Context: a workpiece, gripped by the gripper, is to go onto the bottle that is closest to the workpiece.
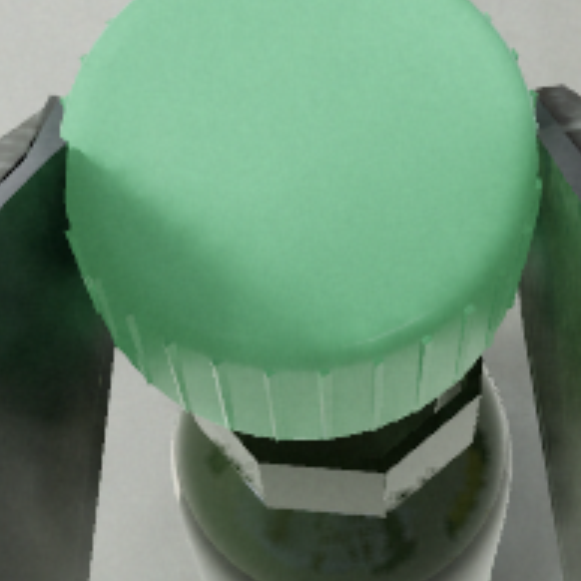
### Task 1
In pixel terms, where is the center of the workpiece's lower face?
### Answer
(303, 228)
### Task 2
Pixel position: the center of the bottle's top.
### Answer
(335, 322)
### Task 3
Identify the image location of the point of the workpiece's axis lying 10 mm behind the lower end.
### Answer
(299, 176)
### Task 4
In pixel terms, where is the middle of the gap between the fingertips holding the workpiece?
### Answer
(300, 84)
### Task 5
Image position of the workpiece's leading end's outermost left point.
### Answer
(82, 242)
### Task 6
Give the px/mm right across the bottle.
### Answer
10.2
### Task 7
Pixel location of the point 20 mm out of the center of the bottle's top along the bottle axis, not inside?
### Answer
(330, 234)
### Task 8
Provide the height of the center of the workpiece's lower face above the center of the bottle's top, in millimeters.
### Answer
25 mm
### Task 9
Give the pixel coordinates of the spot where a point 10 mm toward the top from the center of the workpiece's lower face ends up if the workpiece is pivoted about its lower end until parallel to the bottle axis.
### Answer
(298, 172)
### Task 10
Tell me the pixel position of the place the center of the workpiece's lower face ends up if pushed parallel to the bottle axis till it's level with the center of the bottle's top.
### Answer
(312, 342)
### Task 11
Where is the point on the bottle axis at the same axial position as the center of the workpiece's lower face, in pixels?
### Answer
(329, 206)
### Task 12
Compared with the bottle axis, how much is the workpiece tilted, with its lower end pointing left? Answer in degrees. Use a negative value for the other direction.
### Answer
0
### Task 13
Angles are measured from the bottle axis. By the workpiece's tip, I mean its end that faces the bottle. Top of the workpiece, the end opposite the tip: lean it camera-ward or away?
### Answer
Away
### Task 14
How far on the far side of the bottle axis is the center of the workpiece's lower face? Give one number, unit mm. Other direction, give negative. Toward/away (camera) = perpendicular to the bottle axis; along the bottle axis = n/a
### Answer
-2
